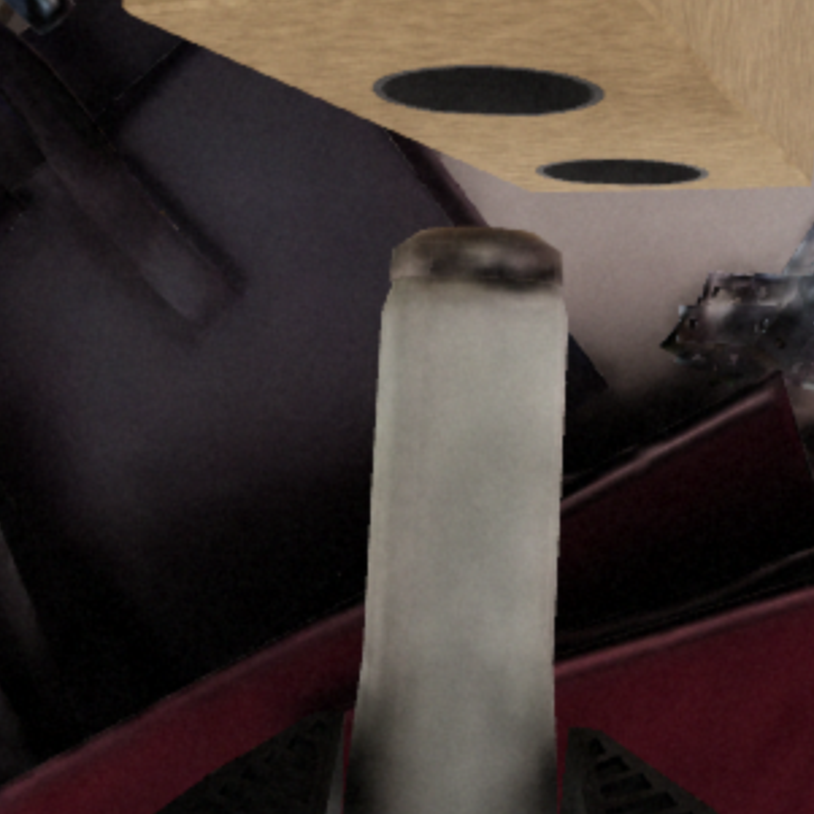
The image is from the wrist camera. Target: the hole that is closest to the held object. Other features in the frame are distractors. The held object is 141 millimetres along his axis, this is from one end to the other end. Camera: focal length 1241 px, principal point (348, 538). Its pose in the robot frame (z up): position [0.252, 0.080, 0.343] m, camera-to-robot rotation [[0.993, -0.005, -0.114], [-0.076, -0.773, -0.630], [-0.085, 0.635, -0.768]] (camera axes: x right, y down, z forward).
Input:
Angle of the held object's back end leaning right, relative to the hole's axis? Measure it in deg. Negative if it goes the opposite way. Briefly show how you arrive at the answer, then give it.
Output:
Leading end at (478, 234)
50 mm back along its center line: (460, 598)
If it were straight, that would be at (455, 597)
The difference has a component of 4.8 px right
At about 7.15 px/mm, that's 4.8 / 7.15 = 0.7 mm
Its back end leans asin(0.7 / 50) = 1° that way, so its leading end points left
Answer: 1
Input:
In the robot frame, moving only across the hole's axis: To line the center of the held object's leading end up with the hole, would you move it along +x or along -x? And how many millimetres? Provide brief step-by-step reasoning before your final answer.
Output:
Move right ≈ 0.0 mm, along [1.00, -0.07, 0.02]
Move farther from the camera ≈ 6.6 mm, along [-0.02, -0.53, -0.85]
x: 0.0 × 1.0 + 6.6 × -0.02 = -0.1 mm
Answer: -x, 0.1 mm
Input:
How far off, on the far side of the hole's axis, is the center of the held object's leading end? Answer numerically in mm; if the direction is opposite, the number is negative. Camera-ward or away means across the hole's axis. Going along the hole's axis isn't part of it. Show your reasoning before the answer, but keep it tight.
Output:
Leading end at (478, 234), hole at (487, 93)
Gap along the axis ≈ 19.8 mm
Pushed straight in, it lands at (488, 82)
Its miss has a component of 11.0 px closer to the camera
Scale that way ≈ 1.67 px/mm
Offset = 11.0 / 1.67 = 6.6 mm
Answer: -6.6
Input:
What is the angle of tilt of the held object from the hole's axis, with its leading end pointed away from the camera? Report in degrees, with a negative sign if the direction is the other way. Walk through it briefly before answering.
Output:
If it were straight, the held object would be seen about 84° from end-on
It's seen about 83° from end-on
Its back end leans 84 - 83 = 1° closer to the camera, so its leading end points farther from the camera
Answer: 1
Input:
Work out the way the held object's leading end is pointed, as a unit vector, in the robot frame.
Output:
[0.06, 0.84, -0.54]
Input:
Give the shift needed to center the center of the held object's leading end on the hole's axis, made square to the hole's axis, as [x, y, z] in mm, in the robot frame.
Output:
[-0.1, -3.5, -5.6]
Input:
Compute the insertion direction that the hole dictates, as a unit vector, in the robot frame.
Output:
[0.07, 0.85, -0.53]
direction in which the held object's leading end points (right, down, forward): [0.04, -0.99, -0.12]
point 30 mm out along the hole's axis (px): (473, 313)
